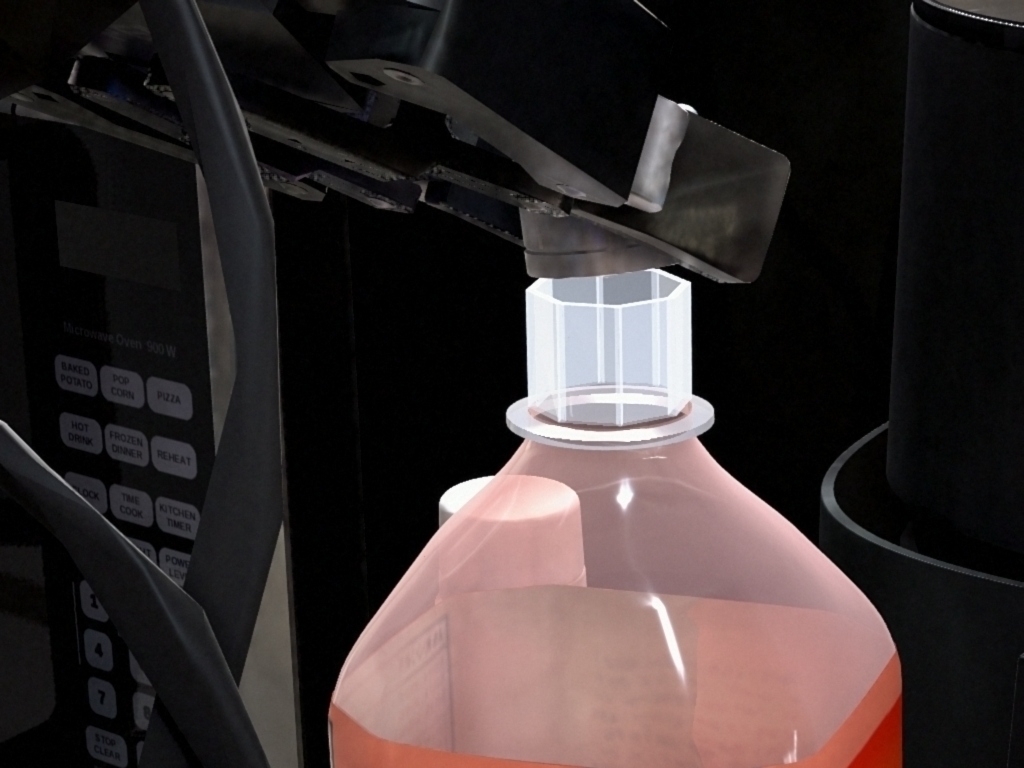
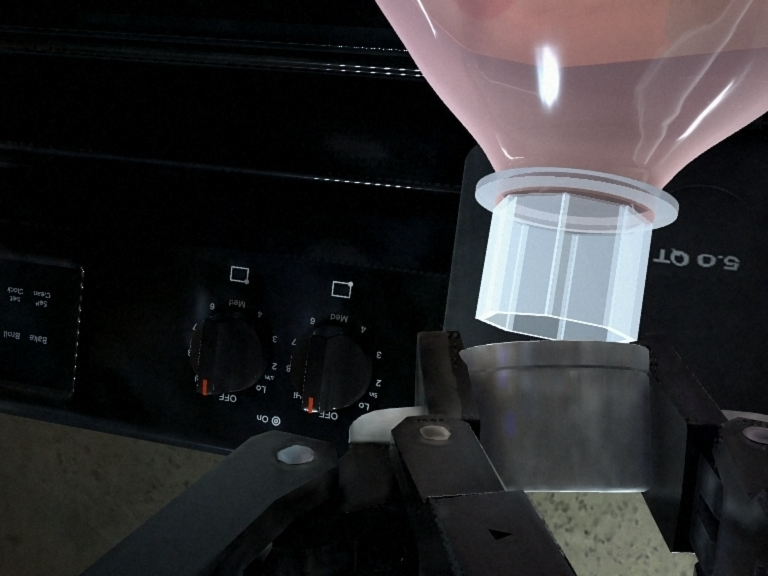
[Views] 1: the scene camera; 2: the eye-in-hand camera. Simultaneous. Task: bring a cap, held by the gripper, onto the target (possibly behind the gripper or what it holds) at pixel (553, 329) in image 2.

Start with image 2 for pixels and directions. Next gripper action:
Swing the cap's tail end 10° left, pivoting on its leading end. Shift the cap 4.1 mm toward the camera. Then slide it straight on.

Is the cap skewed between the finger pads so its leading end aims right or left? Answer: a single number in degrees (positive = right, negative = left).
0

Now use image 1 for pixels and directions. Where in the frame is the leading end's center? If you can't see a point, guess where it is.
(625, 262)

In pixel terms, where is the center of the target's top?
(609, 285)

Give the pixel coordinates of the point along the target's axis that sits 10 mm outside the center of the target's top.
(607, 225)

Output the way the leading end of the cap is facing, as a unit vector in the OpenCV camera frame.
[0.17, 0.97, 0.16]

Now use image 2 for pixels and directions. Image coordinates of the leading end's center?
(550, 351)

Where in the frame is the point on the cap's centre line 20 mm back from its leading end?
(555, 471)

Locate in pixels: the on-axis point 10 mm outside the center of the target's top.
(544, 389)

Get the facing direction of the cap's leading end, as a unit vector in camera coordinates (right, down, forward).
[0.00, -0.98, 0.22]

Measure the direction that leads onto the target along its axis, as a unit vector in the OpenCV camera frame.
[0.17, -0.97, 0.18]

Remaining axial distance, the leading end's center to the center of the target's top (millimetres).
3.0 mm

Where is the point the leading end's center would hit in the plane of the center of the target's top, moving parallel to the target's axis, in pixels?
(553, 333)

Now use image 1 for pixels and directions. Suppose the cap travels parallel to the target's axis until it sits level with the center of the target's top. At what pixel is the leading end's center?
(626, 280)

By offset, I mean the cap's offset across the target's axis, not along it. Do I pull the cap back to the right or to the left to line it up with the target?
left

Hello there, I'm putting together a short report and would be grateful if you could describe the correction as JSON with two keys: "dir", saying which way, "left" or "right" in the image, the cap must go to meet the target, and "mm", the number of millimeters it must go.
{"dir": "left", "mm": 2.7}
